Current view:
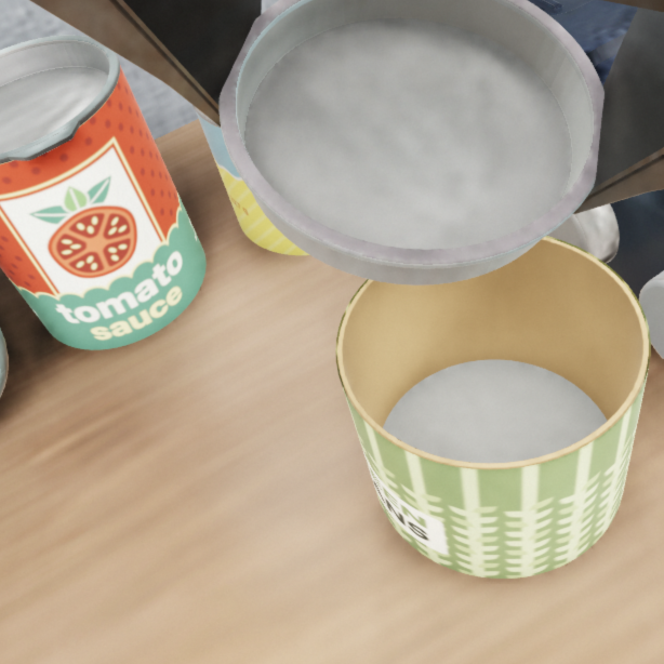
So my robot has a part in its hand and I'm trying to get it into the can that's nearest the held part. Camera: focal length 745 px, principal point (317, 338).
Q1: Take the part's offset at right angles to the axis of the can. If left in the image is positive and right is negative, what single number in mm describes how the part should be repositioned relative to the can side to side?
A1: -11 mm

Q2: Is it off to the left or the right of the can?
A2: left

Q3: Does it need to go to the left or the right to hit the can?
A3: right

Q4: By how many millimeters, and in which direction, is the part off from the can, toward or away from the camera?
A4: 11 mm away from the camera

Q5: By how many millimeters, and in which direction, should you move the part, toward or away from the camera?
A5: 11 mm toward the camera

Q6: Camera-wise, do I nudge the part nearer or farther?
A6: nearer

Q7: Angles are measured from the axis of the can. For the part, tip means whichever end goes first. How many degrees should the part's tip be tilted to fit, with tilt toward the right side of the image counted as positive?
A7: 13°

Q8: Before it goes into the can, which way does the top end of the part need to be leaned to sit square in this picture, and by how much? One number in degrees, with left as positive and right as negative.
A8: 13°

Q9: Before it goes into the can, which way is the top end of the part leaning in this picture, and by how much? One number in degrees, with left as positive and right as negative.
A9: -13°

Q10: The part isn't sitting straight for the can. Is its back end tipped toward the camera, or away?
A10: Toward

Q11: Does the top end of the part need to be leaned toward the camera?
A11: No

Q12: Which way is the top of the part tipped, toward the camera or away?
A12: toward
